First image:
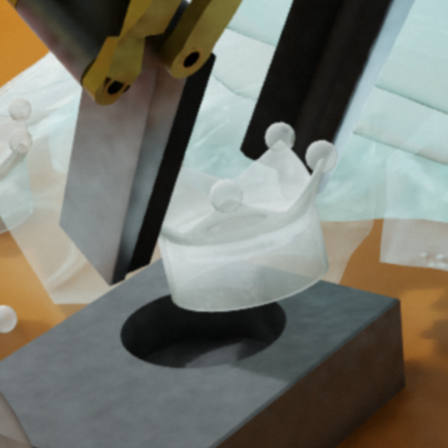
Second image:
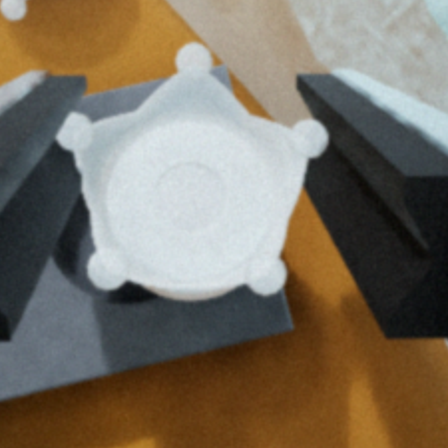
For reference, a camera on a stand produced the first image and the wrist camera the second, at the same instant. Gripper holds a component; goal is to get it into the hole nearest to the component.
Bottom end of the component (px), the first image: (250, 281)
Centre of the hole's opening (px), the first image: (203, 325)
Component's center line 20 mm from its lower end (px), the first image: (232, 202)
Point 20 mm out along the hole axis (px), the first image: (194, 250)
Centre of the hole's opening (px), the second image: (126, 220)
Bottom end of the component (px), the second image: (190, 217)
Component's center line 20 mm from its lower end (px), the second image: (190, 186)
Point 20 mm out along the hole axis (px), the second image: (116, 208)
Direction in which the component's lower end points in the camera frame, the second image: [0.00, 0.35, 0.94]
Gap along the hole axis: 5.7 mm
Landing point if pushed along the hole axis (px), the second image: (190, 220)
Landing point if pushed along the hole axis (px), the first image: (252, 302)
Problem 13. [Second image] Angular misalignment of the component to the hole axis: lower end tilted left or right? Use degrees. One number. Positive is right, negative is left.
0
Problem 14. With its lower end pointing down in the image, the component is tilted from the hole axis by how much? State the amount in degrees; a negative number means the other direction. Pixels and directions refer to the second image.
10
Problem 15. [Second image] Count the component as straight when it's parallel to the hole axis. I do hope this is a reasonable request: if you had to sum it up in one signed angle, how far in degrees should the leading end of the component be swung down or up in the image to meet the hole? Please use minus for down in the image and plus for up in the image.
+10°
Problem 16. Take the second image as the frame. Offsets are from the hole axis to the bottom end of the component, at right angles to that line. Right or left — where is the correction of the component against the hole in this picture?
Left
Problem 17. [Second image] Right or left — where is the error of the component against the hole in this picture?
Right
